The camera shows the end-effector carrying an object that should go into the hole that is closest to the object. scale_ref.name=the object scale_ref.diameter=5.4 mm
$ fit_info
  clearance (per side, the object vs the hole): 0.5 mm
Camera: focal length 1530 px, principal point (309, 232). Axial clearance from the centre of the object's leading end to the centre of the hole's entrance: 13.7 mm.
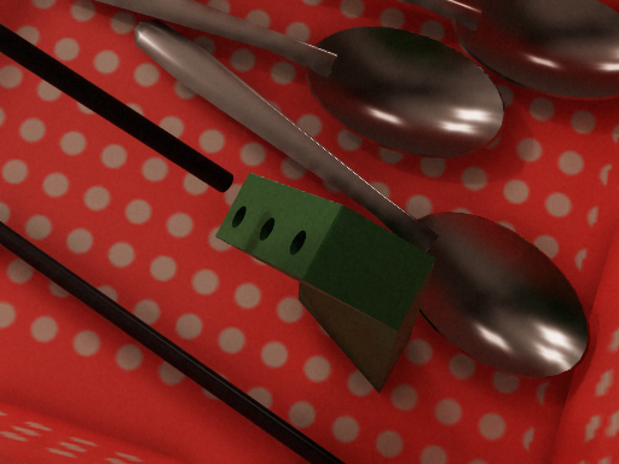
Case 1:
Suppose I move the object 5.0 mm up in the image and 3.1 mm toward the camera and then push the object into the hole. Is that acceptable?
No. That move goes the wrong way. Swing the object's tail end 3° down in the image and 8° away from the camera, pivoting on its leading end. Move the object 5.0 mm down in the image and 3.1 mm toward the camera. Then push it straight in.
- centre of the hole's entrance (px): (267, 229)
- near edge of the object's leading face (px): (231, 186)
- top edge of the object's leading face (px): (232, 173)
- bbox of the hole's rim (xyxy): [259, 217, 274, 240]
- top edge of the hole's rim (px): (273, 217)
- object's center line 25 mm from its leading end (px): (146, 132)
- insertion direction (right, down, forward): [0.80, 0.45, 0.41]
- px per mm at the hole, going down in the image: 4.1
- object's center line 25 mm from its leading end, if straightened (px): (139, 134)
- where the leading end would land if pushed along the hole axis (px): (272, 209)
